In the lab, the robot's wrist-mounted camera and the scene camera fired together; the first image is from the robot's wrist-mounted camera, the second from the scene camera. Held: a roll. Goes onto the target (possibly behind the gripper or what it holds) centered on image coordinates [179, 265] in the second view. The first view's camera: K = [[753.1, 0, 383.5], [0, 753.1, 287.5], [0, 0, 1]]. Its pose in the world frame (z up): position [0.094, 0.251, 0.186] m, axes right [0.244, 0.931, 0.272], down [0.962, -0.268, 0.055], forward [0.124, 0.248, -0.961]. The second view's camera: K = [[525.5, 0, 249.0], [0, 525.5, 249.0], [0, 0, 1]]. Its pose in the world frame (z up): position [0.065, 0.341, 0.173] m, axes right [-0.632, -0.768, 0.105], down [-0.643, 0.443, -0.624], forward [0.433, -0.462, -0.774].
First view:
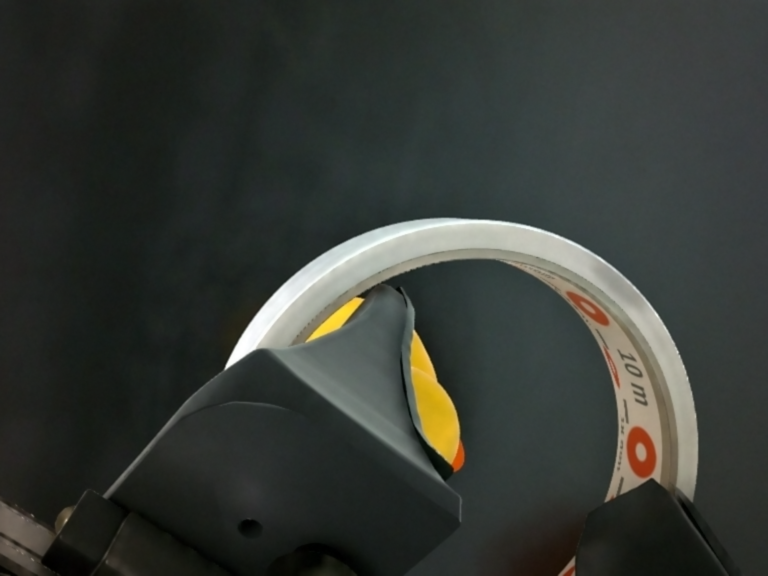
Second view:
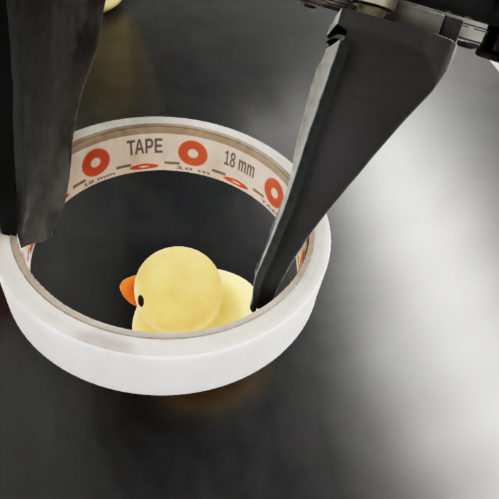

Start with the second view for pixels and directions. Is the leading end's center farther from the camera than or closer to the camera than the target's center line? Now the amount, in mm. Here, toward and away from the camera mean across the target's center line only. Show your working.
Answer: The second view: leading end at [167, 255], target at [179, 265]
The first view: leading end at [441, 449], target at [414, 442]
Let g be the gap along the axis, d the offset away from the second view's camera, and s the offset to the right in the second view
s ≈ -3.3 mm
In the second view it looks 2.7 mm out along the axis: 0.6 g + 0.8 d + 0.01 s = 2.7
In the first view it looks -2.3 mm across the axis (down is positive): 0.93 d + 0.37 s = -2.3
Solving: g = 6.1 mm, d = -1.2 mm
Answer: 1.2 mm closer
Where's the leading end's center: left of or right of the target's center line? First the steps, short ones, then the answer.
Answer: Leading end at [167, 255], target at [179, 265]
Gap along the axis ≈ 6.2 mm
Pushed straight on, it lands at [168, 268]
Its miss has a component of 10.9 px left
Scale that way ≈ 3.32 px/mm
Offset = 10.9 / 3.32 = 3.3 mm
Answer: Left
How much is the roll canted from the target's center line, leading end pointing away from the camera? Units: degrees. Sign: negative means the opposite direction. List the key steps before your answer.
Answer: If it were straight, the roll would be seen about 38° from end-on
It's seen about 42° from end-on
Its back end leans 42 - 38 = 4° farther from the camera, so its leading end points closer to the camera
Answer: -4
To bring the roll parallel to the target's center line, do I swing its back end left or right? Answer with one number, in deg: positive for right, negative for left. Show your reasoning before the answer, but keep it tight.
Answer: Leading end at [167, 255]
10 mm back along its center line: [168, 232]
If it were straight, that would be at [167, 233]
The difference has a component of 0.8 px right
At about 3.62 px/mm, that's 0.8 / 3.62 = 0.2 mm
Its back end leans asin(0.2 / 10) = 1° that way, so its leading end points left
Answer: -1
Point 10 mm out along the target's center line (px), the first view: [431, 456]
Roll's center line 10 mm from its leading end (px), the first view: [458, 466]
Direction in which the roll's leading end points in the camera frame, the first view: [-0.23, -0.11, 0.97]
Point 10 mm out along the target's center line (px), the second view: [179, 244]
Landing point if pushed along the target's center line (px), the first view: [431, 441]
